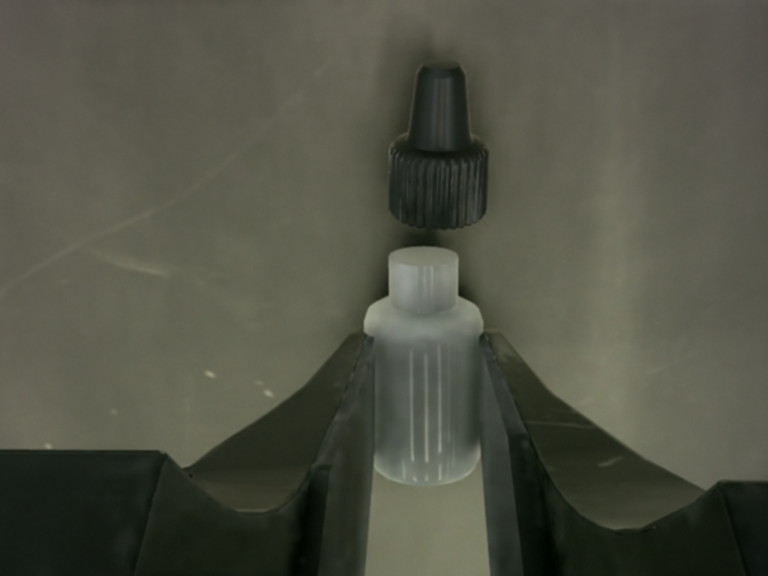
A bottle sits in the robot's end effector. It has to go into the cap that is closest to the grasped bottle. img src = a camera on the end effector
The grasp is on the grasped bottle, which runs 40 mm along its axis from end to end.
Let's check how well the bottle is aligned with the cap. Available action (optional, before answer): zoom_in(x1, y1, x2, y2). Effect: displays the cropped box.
zoom_in(260, 120, 620, 480)
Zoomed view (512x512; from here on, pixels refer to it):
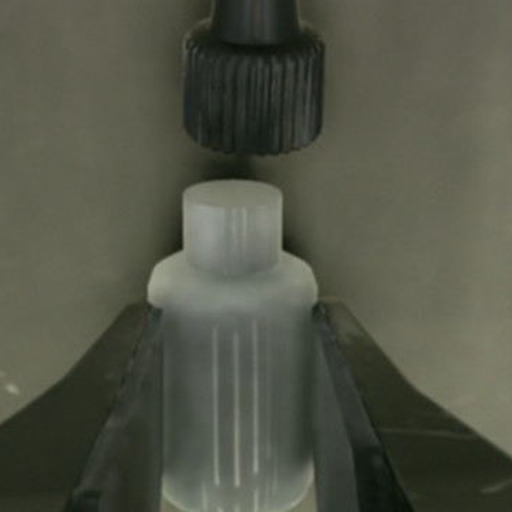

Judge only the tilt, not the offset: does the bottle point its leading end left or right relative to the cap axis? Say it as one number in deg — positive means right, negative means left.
-1

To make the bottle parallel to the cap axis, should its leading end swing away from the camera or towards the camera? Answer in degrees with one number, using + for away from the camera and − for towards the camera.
-12

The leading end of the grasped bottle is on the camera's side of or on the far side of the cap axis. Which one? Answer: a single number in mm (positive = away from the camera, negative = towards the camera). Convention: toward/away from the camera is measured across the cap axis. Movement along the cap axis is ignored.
2.9

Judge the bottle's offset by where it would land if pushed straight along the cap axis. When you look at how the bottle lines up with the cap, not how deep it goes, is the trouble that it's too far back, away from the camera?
Yes

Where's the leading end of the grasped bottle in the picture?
[232, 193]

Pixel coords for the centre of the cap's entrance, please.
[252, 129]

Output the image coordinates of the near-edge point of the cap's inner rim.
[251, 154]

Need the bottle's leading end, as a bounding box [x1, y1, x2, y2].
[183, 179, 282, 208]

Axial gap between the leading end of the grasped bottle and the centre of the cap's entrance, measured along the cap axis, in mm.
10.0 mm

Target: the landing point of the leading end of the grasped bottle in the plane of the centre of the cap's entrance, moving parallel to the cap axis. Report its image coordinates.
[234, 118]
